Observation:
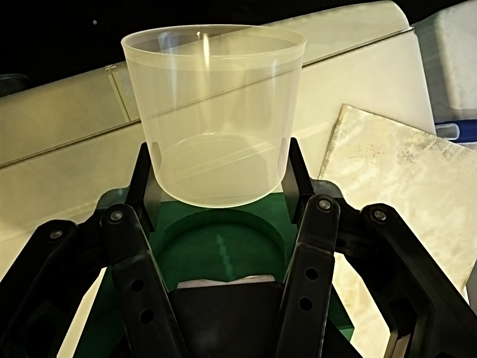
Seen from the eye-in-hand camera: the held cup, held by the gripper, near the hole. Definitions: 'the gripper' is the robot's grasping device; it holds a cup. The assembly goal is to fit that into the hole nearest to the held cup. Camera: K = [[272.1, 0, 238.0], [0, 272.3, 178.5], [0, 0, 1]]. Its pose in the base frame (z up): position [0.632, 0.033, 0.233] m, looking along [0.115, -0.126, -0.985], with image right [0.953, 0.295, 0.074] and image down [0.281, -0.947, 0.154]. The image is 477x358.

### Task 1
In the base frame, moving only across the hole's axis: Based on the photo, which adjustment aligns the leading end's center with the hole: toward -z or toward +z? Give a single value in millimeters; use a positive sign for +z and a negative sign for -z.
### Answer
16
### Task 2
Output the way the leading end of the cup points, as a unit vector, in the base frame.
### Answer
[0.29, -0.84, -0.46]
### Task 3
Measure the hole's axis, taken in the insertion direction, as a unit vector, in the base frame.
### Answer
[0.32, -0.88, -0.36]
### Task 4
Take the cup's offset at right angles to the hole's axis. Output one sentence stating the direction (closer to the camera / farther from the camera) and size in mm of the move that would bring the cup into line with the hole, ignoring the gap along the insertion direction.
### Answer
Move it 17 mm closer to the camera.
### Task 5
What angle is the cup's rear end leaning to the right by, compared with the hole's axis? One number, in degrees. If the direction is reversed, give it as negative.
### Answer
0.4
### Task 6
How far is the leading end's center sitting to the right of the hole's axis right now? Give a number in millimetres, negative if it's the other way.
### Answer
4
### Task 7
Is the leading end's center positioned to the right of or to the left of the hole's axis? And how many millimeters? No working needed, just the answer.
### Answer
Right, 4 mm
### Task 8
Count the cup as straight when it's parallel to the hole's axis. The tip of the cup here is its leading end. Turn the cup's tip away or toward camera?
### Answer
toward
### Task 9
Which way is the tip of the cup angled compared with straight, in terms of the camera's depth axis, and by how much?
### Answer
Away from the camera, 6.2°
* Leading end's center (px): (221, 168)
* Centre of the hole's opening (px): (218, 249)
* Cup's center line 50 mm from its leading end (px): (216, 58)
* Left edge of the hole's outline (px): (149, 254)
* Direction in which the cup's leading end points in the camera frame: [0.00, 0.81, 0.59]
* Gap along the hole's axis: 36 mm
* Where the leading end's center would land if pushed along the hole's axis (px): (224, 226)
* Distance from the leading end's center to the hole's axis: 17 mm
